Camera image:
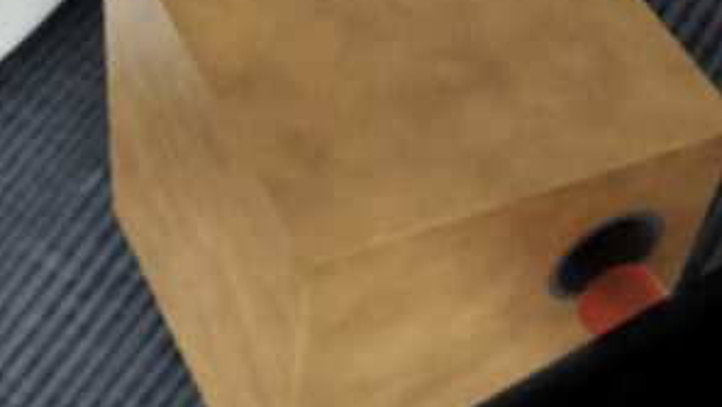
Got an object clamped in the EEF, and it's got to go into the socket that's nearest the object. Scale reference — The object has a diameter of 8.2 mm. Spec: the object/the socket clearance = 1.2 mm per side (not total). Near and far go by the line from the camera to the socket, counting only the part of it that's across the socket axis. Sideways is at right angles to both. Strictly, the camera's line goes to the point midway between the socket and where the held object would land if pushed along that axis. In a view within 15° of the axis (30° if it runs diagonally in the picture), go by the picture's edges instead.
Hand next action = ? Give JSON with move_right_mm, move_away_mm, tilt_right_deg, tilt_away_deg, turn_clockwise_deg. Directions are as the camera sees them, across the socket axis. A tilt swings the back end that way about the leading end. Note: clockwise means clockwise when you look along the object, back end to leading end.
{"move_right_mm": 1.5, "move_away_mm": 0.0, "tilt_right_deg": -1, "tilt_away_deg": 8, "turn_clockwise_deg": 0}
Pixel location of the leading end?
(612,294)
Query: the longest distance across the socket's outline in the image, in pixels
113 px
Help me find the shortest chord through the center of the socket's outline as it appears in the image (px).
50 px
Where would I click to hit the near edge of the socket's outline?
(591,235)
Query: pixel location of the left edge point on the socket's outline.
(559,288)
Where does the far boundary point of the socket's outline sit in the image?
(619,276)
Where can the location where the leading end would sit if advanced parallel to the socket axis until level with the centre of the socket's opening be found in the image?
(592,265)
